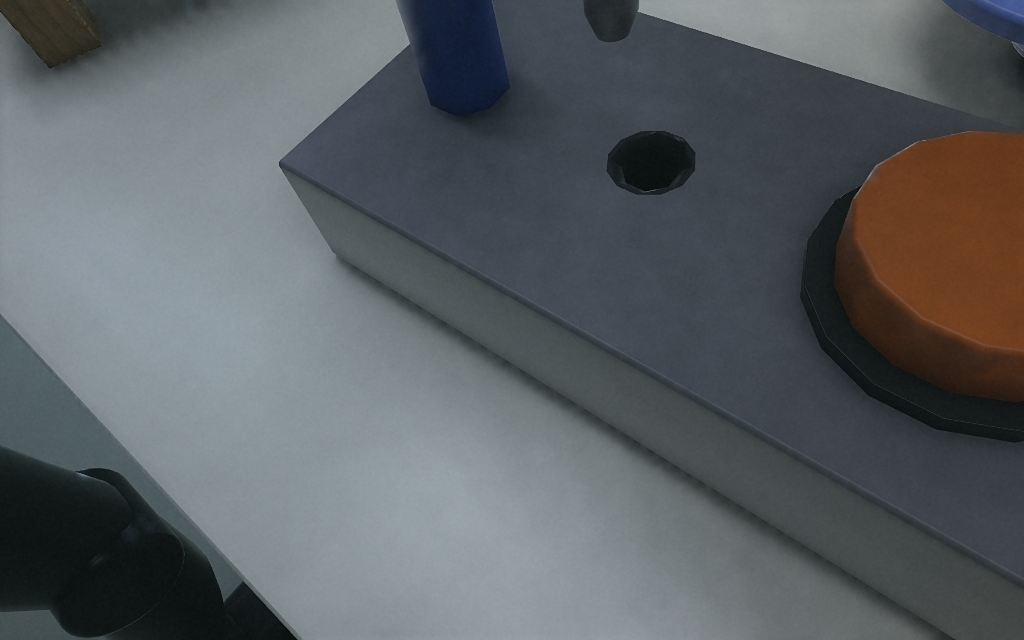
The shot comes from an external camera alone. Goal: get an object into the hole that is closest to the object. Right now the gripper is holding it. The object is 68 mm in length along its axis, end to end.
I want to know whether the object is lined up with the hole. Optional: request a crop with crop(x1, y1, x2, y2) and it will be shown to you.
crop(540, 0, 780, 240)
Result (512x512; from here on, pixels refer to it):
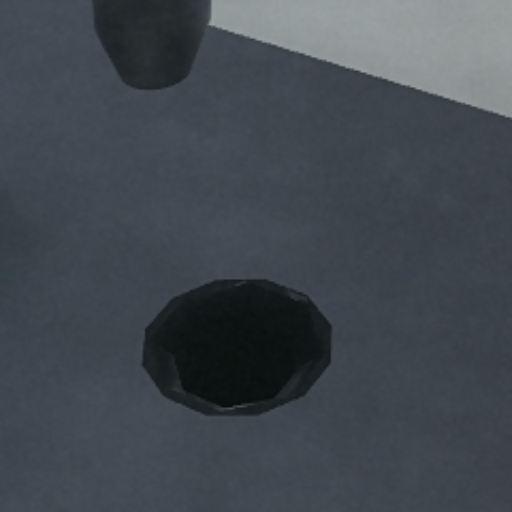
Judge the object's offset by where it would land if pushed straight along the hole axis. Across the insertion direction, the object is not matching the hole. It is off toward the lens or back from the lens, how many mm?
Back from the lens, 4 mm.
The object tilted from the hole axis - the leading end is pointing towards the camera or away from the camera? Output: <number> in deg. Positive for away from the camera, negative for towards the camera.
-7.3
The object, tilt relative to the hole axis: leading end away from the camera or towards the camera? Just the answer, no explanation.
Towards
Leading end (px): (155, 74)
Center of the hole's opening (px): (236, 345)
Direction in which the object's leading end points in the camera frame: [0.16, 0.63, 0.76]
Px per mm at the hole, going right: 12.6
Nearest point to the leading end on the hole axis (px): (234, 105)
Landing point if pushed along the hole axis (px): (169, 312)
